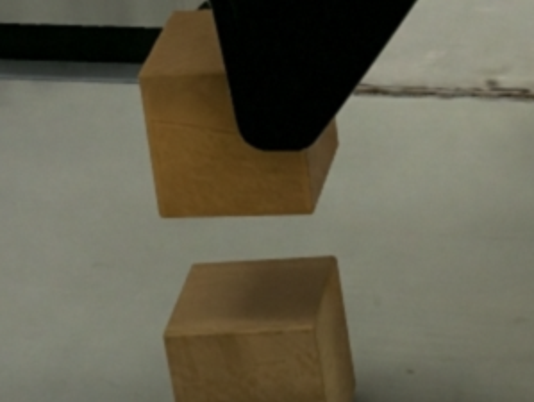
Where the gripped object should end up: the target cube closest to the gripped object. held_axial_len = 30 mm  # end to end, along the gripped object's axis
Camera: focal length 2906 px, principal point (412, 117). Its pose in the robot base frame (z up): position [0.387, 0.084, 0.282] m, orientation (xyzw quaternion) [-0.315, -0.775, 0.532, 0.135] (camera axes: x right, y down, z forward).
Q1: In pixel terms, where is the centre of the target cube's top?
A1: (250, 292)
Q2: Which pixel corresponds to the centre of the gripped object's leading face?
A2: (251, 182)
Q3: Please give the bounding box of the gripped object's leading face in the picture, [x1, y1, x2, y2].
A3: [158, 146, 340, 220]
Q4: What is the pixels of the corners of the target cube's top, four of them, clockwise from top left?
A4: (190, 261), (338, 253), (314, 326), (160, 334)
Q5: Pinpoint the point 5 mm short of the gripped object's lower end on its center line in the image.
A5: (247, 159)
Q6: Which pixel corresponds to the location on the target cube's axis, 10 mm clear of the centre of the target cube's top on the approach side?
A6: (243, 246)
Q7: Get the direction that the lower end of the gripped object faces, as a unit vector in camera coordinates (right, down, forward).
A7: [0.10, 0.90, 0.42]
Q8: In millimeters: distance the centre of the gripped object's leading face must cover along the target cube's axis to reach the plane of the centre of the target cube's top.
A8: 23 mm
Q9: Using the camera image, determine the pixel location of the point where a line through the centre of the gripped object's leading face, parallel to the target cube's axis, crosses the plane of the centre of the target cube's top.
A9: (268, 290)
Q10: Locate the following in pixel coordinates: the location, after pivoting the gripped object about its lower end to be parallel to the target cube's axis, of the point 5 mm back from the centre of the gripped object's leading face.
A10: (247, 158)
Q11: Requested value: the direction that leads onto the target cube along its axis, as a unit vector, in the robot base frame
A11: [0.00, 0.00, -1.00]
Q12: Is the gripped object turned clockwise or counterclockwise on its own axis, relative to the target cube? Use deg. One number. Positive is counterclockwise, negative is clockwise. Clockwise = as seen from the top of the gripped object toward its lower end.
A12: -1
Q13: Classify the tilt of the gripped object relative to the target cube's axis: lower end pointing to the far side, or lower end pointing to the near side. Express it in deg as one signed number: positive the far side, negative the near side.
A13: 1
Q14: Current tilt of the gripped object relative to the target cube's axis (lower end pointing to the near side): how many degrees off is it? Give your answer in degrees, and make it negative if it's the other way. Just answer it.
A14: -1
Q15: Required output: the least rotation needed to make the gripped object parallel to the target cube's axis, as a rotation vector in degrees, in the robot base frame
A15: [2, 0, 0]
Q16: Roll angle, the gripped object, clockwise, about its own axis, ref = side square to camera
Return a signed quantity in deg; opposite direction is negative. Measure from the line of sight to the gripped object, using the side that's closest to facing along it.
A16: 14
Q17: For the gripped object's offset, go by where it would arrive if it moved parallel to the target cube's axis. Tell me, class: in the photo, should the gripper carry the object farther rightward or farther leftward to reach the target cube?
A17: It should carry it farther leftward.
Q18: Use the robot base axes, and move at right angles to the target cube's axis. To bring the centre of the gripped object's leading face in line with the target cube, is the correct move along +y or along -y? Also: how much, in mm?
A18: -y, 2 mm
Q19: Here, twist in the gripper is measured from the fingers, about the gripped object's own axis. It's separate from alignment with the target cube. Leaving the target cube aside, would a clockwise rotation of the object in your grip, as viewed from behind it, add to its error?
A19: No
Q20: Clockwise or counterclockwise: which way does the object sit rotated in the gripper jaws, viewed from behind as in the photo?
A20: Counterclockwise
